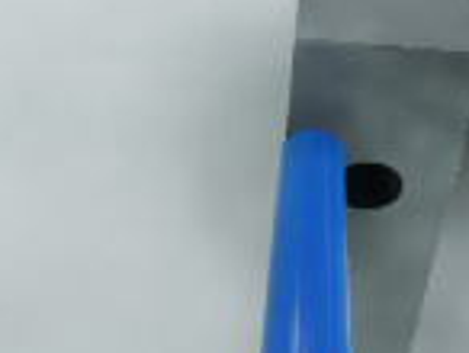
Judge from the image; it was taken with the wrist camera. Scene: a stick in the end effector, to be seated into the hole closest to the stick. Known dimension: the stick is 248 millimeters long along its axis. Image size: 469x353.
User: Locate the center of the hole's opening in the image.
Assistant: [367, 186]
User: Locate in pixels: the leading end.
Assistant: [311, 153]
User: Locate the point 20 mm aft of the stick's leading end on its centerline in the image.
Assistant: [305, 279]
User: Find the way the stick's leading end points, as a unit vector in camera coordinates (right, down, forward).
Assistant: [0.02, -0.45, 0.89]
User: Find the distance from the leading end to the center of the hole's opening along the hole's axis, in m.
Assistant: 0.003 m
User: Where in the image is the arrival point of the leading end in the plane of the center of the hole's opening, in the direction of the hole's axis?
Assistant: [311, 136]
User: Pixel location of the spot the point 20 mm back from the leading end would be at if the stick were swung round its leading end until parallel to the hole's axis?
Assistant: [305, 288]
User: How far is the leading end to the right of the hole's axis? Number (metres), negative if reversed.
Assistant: -0.007
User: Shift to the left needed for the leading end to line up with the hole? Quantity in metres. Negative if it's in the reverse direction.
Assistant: -0.007
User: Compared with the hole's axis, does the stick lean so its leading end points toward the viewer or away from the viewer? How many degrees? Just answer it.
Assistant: Away, 3°
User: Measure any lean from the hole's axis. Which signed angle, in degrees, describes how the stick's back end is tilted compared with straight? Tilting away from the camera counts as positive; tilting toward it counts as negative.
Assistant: -3°
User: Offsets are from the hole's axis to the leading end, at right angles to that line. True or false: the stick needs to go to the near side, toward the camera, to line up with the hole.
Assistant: False
